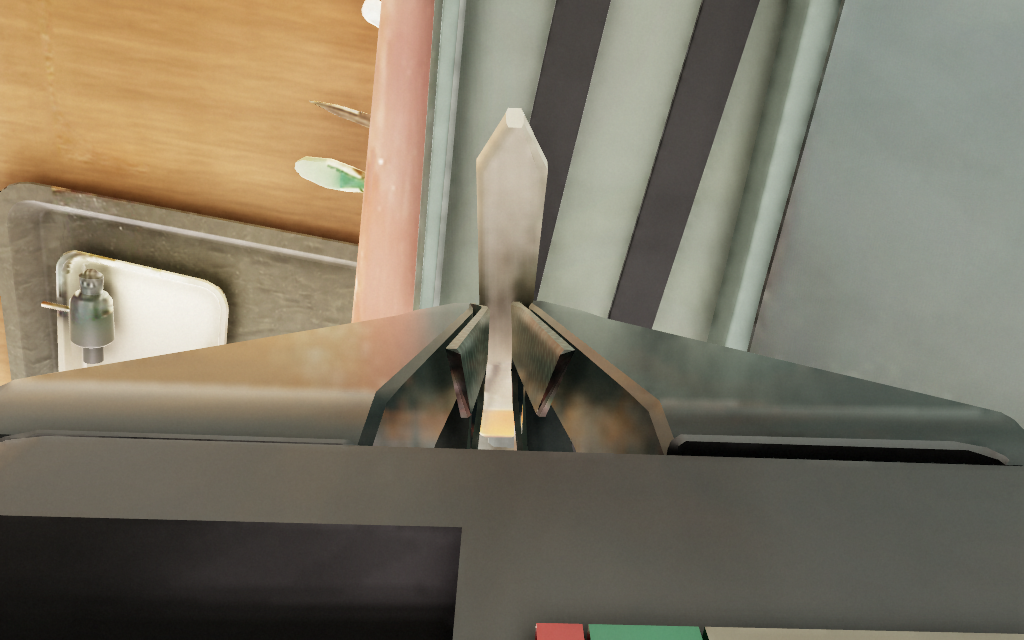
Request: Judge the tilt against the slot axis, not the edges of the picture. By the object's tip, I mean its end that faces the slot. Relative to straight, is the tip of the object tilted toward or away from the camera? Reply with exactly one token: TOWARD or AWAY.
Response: AWAY
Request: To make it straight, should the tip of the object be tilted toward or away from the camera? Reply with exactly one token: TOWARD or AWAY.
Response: TOWARD
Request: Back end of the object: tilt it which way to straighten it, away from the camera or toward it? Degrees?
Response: Away from the camera, 7°
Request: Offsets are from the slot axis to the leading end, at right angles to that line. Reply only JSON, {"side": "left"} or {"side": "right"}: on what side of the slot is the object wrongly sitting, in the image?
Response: {"side": "left"}
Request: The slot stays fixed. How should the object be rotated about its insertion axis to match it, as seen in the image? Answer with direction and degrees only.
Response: clockwise 4 degrees
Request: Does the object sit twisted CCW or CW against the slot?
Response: It sits twisted 4° CCW.
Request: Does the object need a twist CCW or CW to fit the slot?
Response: It needs a 4° twist CW.
